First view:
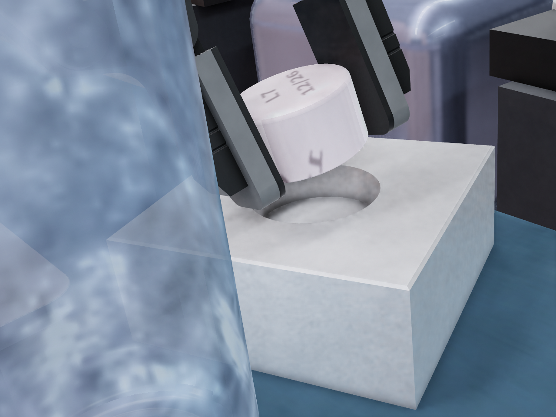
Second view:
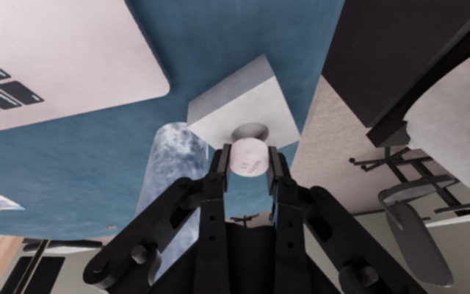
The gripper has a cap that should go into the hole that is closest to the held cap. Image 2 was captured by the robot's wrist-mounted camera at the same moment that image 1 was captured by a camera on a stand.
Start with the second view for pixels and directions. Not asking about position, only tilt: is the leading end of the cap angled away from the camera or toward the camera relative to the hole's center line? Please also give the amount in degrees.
Away, 7°

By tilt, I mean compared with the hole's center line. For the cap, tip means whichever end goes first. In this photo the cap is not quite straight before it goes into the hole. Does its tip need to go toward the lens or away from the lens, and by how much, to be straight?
Toward the lens, 7°

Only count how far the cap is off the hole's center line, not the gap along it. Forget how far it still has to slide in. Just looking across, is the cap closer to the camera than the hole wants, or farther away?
farther away

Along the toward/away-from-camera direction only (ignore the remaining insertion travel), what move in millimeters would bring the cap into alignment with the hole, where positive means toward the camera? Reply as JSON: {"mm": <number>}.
{"mm": 3}

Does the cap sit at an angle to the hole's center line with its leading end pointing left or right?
Right
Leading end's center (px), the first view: (307, 151)
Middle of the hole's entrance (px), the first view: (314, 191)
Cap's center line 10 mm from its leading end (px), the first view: (295, 116)
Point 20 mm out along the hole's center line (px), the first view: (306, 121)
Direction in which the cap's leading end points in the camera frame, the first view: [0.32, 0.83, 0.45]
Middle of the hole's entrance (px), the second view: (249, 136)
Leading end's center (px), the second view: (249, 150)
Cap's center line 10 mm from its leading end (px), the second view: (249, 159)
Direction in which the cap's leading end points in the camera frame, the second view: [0.07, -0.75, 0.66]
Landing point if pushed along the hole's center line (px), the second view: (246, 138)
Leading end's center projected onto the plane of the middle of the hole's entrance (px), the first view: (312, 198)
